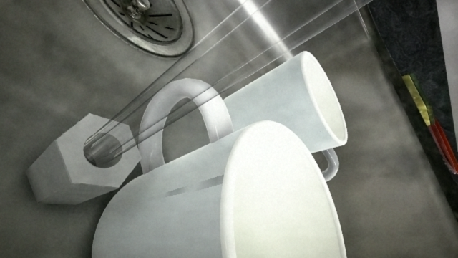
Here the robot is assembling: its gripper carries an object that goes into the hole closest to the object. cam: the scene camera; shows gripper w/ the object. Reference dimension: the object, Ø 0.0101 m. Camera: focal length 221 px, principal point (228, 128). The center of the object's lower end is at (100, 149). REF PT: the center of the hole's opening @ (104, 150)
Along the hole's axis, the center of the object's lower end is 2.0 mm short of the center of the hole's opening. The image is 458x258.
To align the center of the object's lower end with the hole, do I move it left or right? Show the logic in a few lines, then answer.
Leading end at (100, 149), hole at (104, 150)
Gap along the axis ≈ 2.0 mm
Pushed straight in, it lands at (98, 151)
Its miss has a component of 5.2 px left
Scale that way ≈ 3.11 px/mm
Offset = 5.2 / 3.11 = 1.7 mm
So: right
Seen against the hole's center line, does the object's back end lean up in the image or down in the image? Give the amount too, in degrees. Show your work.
Leading end at (100, 149)
50 mm back along its center line: (194, 80)
If it were straight, that would be at (196, 83)
The difference has a component of 1.8 px up in the image
At about 3.72 px/mm, that's 1.8 / 3.72 = 0.5 mm
Its back end leans asin(0.5 / 50) = 1° that way, so its leading end points down in the image
So: up, 1°
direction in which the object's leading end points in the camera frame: [-0.73, 0.34, 0.59]
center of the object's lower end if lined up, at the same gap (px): (106, 148)
